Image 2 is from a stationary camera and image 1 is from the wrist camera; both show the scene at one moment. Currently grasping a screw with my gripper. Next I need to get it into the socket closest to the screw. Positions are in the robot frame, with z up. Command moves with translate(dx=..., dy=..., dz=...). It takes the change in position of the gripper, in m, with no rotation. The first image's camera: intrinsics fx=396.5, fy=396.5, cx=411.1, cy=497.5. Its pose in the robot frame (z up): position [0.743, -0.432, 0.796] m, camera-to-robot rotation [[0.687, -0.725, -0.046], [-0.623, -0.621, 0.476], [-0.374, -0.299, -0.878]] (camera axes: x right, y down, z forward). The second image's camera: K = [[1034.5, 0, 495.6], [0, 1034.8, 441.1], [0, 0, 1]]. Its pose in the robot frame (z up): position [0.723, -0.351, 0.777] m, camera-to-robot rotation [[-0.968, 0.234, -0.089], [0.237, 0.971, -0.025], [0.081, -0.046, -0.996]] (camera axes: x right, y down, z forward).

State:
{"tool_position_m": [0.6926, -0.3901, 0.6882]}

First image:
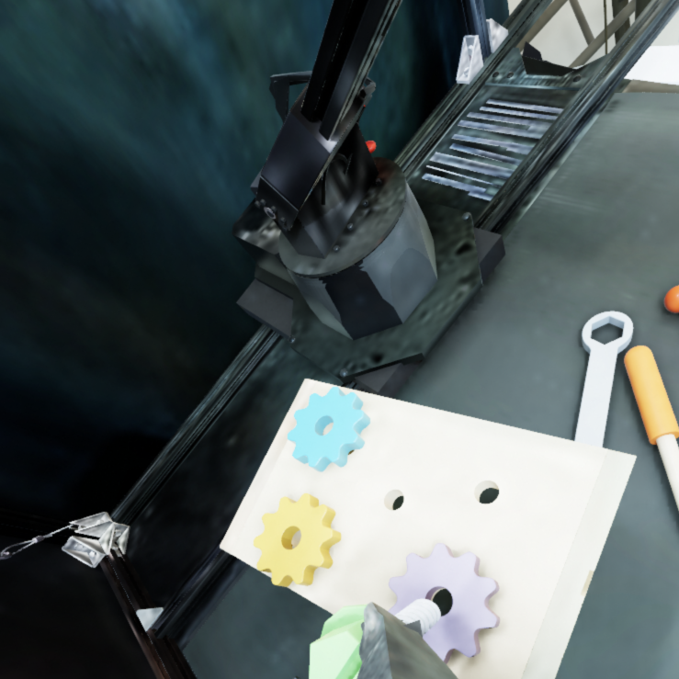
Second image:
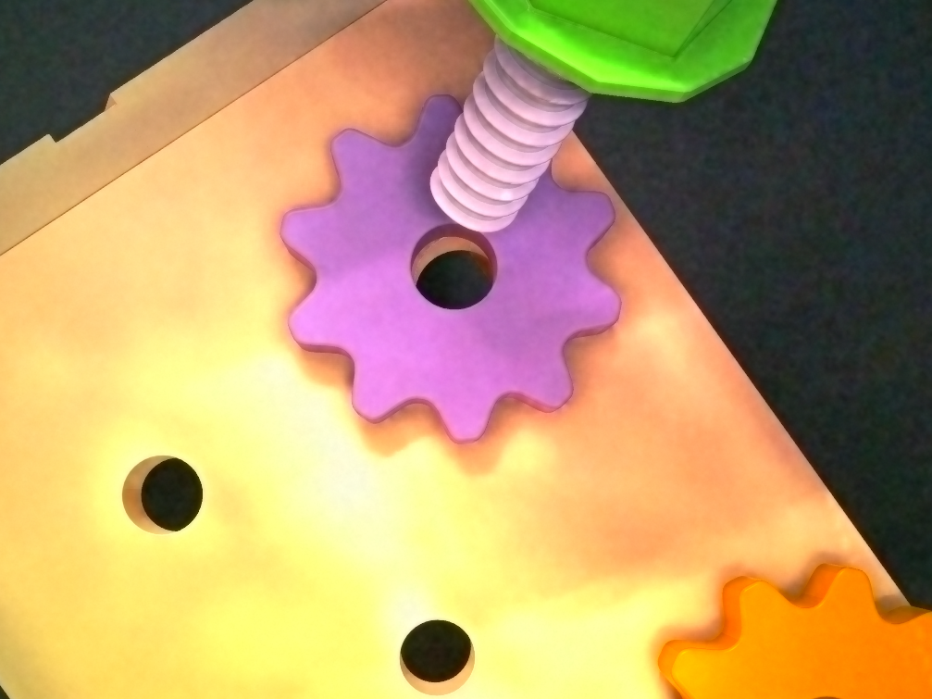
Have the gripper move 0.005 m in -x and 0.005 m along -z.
translate(dx=-0.0050, dy=0.0000, dz=-0.0050)
